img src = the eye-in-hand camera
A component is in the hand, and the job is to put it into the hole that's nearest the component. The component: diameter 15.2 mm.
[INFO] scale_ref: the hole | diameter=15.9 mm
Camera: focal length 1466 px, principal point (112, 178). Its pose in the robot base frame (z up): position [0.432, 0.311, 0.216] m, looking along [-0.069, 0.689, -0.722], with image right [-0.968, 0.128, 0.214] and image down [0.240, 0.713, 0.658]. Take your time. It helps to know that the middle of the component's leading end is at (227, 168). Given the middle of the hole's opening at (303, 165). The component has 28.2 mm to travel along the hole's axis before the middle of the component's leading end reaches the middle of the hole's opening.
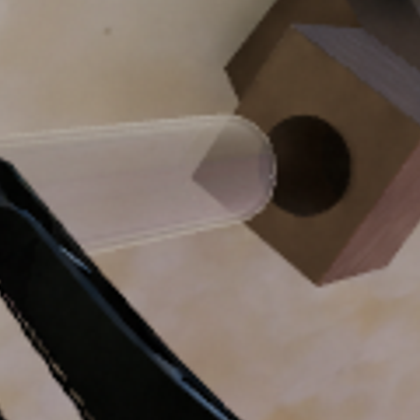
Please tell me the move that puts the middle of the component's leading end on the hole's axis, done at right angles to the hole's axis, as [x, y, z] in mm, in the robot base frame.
[1.4, 1.2, -0.2]

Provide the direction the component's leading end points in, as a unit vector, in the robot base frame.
[-0.59, 0.59, -0.55]

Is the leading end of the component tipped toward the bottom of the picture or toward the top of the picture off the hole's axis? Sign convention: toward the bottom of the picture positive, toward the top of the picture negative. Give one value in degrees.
-1

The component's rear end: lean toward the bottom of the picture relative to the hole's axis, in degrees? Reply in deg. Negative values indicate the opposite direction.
+1

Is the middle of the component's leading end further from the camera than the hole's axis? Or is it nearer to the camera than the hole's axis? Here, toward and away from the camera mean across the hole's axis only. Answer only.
nearer

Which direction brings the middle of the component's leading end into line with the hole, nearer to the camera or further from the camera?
further

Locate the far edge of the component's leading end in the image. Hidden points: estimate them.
(180, 174)

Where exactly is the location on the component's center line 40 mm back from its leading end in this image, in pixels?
(66, 193)

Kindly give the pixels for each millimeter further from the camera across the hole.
5.9

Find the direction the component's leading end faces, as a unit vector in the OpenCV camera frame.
[0.53, -0.08, 0.84]

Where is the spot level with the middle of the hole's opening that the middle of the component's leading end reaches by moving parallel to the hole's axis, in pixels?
(312, 159)

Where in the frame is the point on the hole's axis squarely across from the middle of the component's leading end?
(218, 176)
